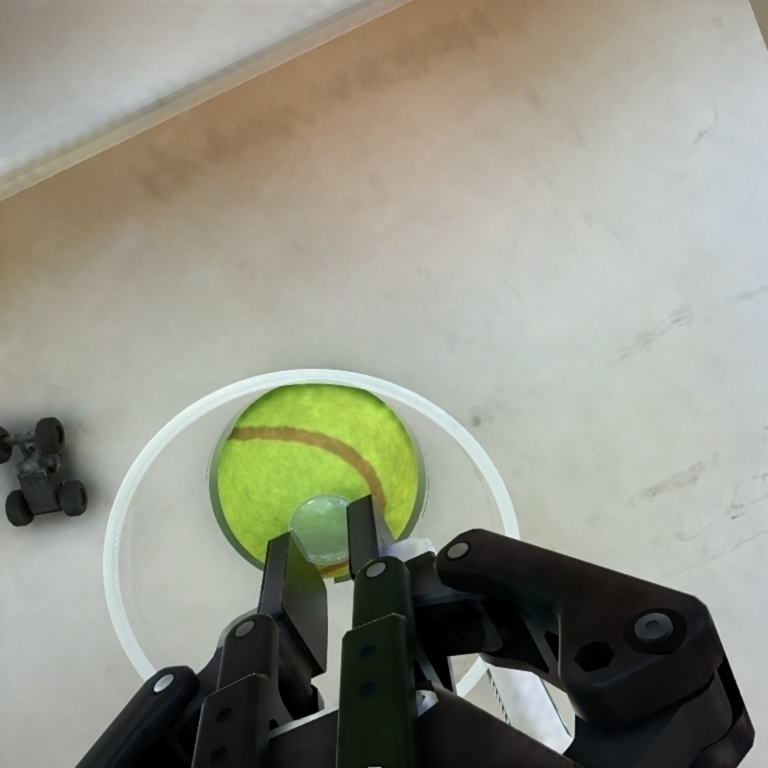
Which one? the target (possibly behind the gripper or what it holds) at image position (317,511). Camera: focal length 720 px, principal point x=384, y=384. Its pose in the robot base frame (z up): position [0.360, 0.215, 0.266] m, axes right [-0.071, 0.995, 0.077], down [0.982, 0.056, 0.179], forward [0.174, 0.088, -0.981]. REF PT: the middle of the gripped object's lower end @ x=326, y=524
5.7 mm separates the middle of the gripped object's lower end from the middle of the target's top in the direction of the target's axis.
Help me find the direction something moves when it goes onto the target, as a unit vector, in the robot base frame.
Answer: [0.00, 0.00, -1.00]
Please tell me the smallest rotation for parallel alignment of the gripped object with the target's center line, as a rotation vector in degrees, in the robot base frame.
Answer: [0, -6, 0]
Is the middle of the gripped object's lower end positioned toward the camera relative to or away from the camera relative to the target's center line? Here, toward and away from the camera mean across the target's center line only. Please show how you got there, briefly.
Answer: Leading end at x=326, y=524, target at x=317, y=511
Gap along the axis ≈ 5.7 mm
Pushed straight on, it lands at x=326, y=517
Its miss has a component of 5.6 px away from the camera
Scale that way ≈ 3.35 px/mm
Offset = 5.6 / 3.35 = 1.7 mm
Answer: Away
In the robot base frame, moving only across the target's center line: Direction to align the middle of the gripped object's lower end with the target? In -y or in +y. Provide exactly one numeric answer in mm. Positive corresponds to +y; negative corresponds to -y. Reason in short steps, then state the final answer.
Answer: Move right ≈ -2.6 mm, along [-0.04, 1.00, 0.00]
Move away from the camera ≈ -1.7 mm, along [1.00, 0.04, 0.00]
y: -2.6 × 1.0 + -1.7 × 0.04 = -2.7 mm
Answer: -2.7
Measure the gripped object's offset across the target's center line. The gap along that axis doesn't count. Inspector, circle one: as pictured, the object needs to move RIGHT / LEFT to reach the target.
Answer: Left
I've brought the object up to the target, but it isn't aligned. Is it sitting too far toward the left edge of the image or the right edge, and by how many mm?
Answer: The right edge, 2.6 mm
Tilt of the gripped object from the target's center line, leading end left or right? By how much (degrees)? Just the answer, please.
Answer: 0°
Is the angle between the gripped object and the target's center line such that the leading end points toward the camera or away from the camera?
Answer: Toward
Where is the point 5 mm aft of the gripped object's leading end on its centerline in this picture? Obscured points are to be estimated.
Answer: x=326, y=533
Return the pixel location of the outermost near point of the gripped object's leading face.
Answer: x=327, y=491
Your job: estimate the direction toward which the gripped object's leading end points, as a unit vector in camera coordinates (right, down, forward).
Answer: [-0.07, -0.28, 0.96]
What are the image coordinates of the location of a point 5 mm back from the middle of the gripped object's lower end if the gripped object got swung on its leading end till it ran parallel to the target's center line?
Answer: x=326, y=531
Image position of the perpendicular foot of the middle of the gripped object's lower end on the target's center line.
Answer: x=317, y=518
